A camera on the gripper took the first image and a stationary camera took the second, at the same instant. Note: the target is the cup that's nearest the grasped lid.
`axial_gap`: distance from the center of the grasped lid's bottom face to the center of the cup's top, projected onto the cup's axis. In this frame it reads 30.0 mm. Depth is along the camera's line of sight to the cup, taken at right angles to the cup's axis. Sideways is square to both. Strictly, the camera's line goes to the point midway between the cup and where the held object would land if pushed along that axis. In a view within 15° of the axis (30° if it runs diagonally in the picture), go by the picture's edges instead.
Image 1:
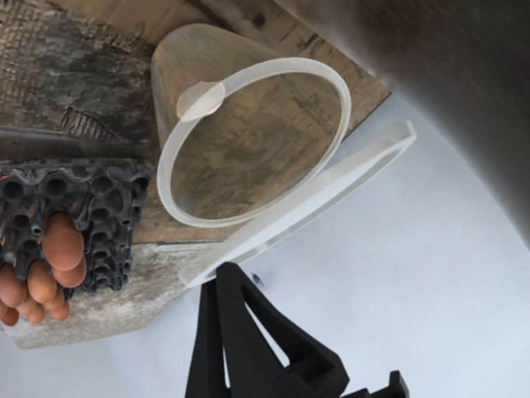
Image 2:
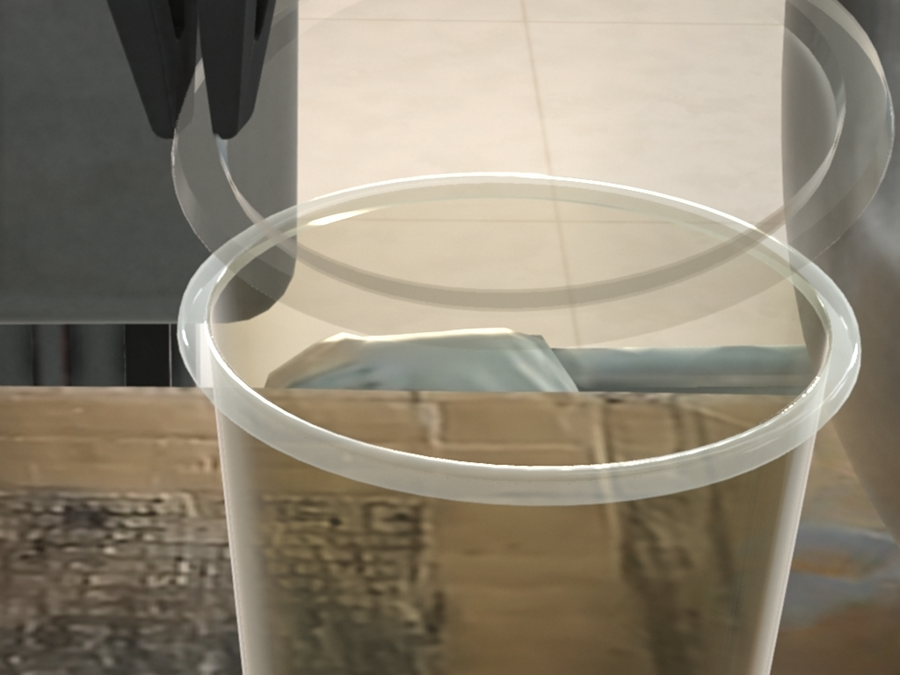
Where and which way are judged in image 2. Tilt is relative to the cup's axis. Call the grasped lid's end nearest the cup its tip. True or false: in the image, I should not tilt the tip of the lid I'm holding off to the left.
False

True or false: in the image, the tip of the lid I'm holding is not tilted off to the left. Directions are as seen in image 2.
True

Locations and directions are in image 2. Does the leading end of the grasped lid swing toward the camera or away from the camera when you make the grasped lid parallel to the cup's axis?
Toward

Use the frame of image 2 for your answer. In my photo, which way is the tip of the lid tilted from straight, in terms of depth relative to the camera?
Away from the camera

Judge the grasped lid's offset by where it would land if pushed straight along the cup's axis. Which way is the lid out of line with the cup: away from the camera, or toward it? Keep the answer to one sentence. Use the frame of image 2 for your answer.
It is out of line away from the camera.
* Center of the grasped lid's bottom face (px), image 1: (300, 209)
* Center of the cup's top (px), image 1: (269, 163)
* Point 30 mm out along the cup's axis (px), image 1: (303, 210)
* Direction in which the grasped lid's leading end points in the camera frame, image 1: [-0.52, -0.82, 0.22]
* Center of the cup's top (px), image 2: (519, 310)
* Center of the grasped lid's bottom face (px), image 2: (530, 126)
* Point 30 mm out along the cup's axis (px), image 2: (527, 138)
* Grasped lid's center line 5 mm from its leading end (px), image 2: (528, 100)
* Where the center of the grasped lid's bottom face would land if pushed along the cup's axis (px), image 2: (523, 297)
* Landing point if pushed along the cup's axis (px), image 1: (265, 160)
